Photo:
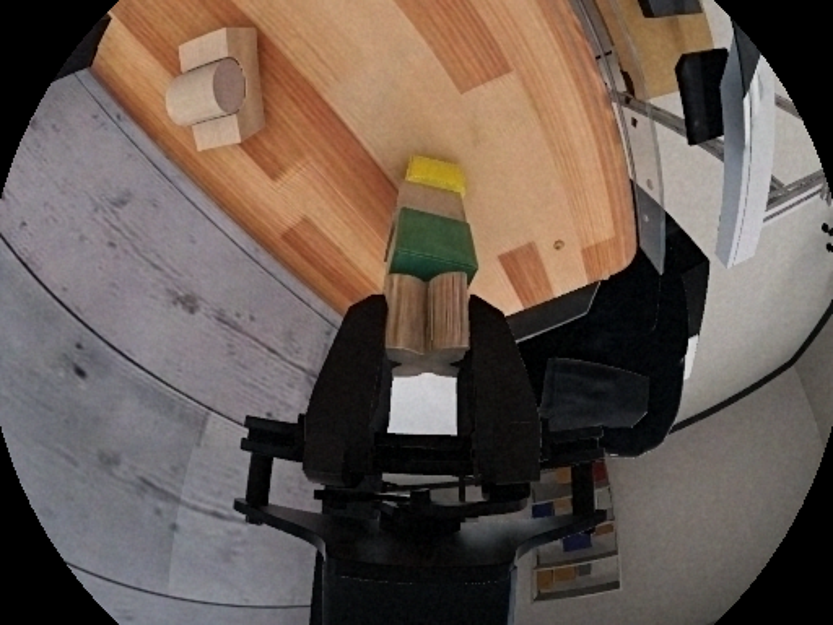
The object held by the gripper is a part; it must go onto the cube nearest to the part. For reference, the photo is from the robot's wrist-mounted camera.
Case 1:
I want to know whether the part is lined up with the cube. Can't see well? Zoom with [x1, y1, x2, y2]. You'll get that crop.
[370, 200, 560, 390]
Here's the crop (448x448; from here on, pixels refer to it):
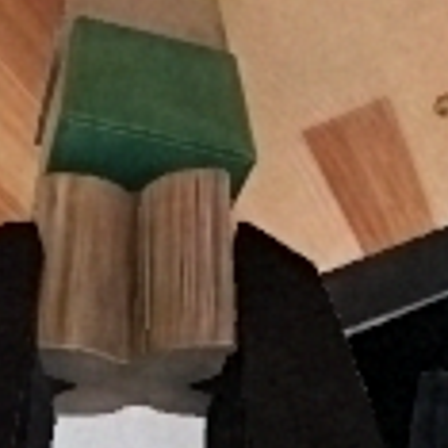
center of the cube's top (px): (135, 209)
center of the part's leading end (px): (139, 222)
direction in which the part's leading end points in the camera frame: [0.06, -0.85, 0.52]
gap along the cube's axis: 6 mm
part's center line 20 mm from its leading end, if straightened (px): (140, 340)
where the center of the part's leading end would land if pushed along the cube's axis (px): (139, 194)
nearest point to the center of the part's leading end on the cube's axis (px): (135, 238)
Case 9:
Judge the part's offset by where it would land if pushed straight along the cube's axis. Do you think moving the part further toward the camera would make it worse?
Yes
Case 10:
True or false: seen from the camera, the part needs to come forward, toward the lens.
False
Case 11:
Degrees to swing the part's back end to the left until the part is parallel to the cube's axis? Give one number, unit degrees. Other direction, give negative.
-2
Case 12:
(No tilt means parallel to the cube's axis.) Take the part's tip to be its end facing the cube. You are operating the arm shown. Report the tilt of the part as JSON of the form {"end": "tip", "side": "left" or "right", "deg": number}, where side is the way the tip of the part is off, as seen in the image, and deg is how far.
{"end": "tip", "side": "right", "deg": 2}
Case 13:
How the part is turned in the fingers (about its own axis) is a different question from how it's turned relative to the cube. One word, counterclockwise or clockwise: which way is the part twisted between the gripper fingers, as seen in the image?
counterclockwise
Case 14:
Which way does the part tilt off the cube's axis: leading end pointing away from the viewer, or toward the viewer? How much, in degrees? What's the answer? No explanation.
toward, 10°
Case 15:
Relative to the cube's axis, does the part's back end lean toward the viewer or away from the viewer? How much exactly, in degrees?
away, 10°
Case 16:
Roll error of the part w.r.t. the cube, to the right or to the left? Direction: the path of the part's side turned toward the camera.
left
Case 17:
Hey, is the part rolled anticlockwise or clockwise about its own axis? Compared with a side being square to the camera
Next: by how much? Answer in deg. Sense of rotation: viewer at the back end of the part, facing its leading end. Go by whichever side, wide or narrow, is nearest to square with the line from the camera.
anticlockwise, 7°
